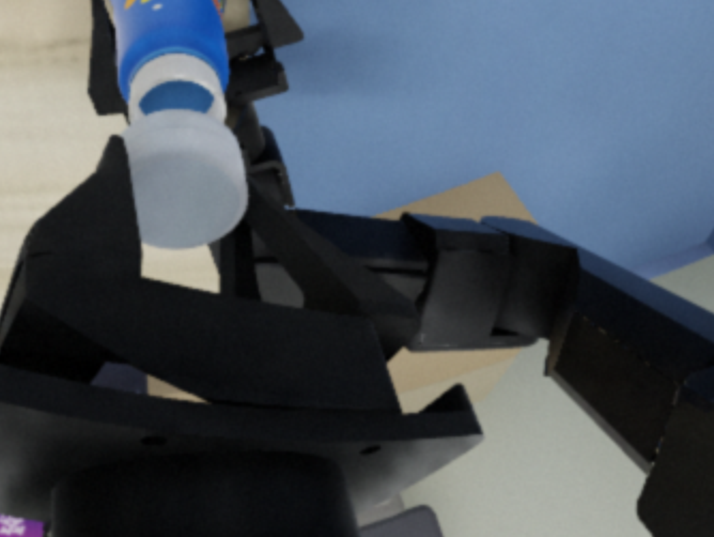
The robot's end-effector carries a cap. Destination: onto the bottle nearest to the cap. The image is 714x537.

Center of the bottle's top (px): (177, 116)
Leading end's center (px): (175, 161)
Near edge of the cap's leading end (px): (170, 108)
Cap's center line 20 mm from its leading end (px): (179, 205)
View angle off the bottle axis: 34°
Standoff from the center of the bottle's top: 28.6 mm
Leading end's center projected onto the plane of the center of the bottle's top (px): (171, 111)
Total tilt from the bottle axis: 1°
